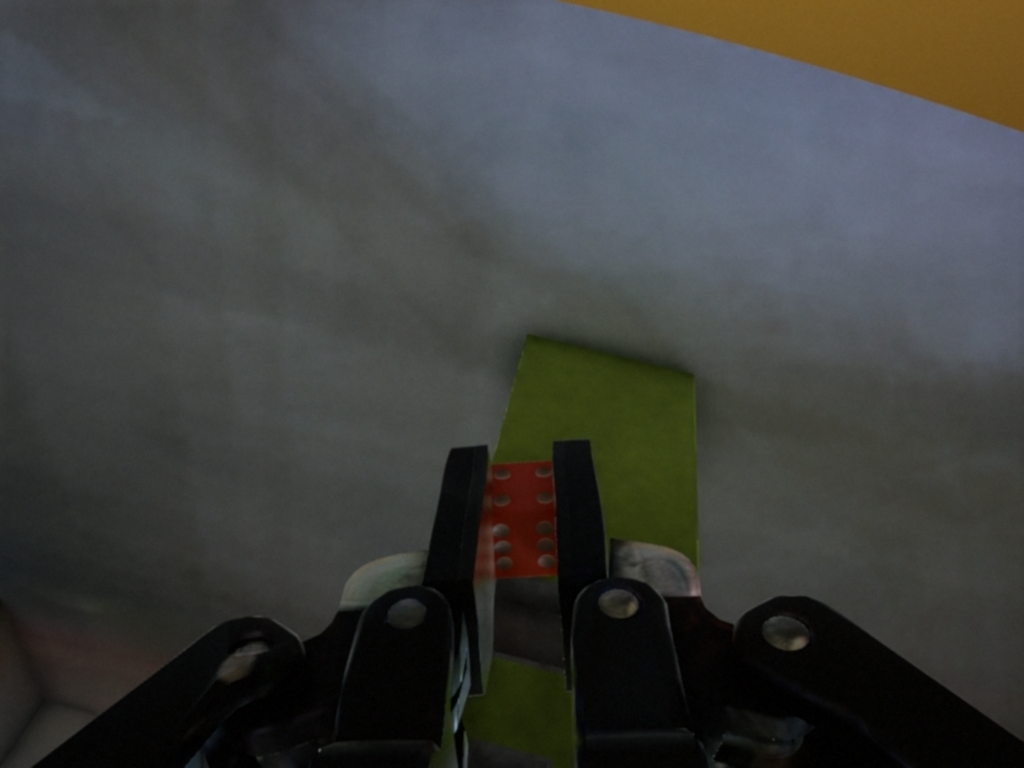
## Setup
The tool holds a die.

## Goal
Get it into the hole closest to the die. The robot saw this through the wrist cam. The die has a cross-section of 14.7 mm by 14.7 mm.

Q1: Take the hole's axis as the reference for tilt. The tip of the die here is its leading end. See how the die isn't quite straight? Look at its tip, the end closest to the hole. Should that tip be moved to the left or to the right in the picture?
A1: Left

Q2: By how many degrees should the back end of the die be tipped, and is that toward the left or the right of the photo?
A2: 16°, toward the right.

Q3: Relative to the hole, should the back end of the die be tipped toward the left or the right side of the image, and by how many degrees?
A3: Toward the right side, 16 degrees

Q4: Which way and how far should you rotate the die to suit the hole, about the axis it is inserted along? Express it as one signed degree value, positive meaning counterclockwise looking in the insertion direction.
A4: -9°

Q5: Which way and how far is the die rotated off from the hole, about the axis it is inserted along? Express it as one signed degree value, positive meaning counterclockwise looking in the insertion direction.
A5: +9°

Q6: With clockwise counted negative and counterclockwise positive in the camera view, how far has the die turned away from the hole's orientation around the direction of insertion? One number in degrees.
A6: +9°

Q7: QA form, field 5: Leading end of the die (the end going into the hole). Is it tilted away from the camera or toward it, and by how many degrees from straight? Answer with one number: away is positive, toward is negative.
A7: -6°

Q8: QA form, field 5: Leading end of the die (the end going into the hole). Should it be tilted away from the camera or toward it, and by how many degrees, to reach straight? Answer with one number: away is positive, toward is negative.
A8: 6°

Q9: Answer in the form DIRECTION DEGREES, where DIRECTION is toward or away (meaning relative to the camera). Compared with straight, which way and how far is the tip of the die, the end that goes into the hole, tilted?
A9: toward 6

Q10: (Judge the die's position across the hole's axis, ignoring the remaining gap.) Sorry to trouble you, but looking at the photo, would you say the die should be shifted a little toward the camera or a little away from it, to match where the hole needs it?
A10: toward

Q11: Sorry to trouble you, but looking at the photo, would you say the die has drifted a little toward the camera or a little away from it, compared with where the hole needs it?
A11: away

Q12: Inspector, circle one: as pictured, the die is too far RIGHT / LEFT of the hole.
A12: Left

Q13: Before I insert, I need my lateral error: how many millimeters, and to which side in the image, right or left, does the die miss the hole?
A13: 5 mm, left
